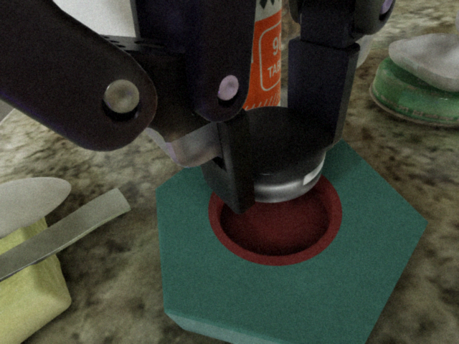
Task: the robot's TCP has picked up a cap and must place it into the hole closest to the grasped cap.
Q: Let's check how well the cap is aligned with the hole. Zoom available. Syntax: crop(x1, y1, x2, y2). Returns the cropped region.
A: crop(110, 60, 360, 310)
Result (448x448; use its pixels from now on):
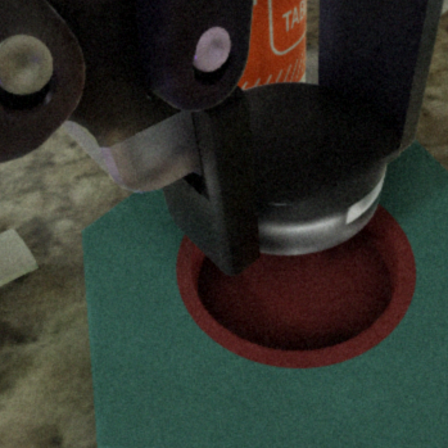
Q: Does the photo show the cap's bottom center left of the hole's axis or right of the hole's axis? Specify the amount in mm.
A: left, 1 mm
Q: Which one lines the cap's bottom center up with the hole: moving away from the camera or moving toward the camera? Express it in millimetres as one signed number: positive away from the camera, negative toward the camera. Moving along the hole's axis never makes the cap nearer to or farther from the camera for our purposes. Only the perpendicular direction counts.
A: -15
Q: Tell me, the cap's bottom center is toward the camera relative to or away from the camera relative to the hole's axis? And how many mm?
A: away, 15 mm
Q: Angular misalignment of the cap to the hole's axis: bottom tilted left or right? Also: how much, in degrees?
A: left, 1°
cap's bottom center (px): (285, 183)
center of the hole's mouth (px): (290, 254)
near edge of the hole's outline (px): (293, 350)
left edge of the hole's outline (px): (191, 255)
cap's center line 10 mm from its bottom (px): (284, 149)
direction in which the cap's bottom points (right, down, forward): [0.12, 0.69, 0.72]
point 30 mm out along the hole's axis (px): (287, 142)
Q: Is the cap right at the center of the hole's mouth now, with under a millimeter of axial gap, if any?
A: no
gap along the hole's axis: 6 mm
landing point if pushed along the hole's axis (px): (285, 203)
